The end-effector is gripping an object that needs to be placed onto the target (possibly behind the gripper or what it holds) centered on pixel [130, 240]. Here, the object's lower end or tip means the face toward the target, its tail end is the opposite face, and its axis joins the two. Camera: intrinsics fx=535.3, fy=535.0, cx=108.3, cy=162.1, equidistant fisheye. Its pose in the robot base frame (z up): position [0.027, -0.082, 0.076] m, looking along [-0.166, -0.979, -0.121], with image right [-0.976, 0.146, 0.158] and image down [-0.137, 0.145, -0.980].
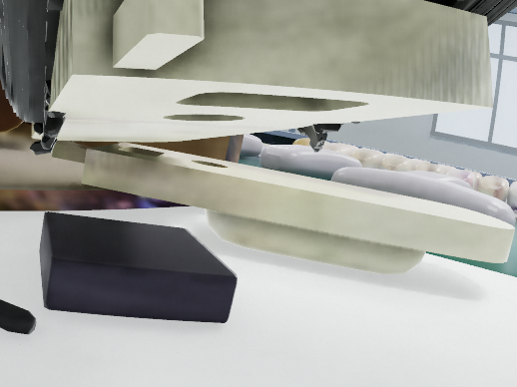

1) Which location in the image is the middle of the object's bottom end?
(154, 128)
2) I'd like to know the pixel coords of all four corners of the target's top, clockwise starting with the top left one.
(42, 208), (186, 226), (243, 278), (48, 260)
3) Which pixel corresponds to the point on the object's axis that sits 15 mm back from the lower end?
(155, 27)
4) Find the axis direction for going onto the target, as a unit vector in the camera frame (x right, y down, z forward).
[-0.16, 0.98, 0.12]
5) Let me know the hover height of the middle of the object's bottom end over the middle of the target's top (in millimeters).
16.9 mm
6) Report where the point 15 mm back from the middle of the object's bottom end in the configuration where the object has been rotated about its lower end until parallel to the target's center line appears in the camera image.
(171, 26)
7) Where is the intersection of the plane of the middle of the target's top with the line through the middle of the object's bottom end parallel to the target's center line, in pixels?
(135, 241)
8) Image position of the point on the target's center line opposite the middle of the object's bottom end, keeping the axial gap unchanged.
(150, 128)
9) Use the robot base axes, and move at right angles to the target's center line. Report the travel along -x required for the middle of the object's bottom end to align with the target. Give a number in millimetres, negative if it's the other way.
-0.6
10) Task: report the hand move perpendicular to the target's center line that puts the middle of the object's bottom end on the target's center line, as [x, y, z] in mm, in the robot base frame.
[0.6, -0.3, 0.0]
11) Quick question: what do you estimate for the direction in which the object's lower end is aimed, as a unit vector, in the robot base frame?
[-0.12, 0.14, -0.98]
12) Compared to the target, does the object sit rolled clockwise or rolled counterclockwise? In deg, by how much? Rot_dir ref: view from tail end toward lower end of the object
counterclockwise, 0.6 degrees
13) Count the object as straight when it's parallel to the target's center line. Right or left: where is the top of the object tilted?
left
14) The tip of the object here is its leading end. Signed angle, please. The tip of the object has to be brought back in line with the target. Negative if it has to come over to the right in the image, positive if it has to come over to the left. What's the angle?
8.8°
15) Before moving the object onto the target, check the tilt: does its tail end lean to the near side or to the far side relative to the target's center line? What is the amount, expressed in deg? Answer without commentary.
far side, 6.2 degrees
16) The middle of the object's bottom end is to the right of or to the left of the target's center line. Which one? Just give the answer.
right
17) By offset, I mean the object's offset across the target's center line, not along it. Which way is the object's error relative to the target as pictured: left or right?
Right
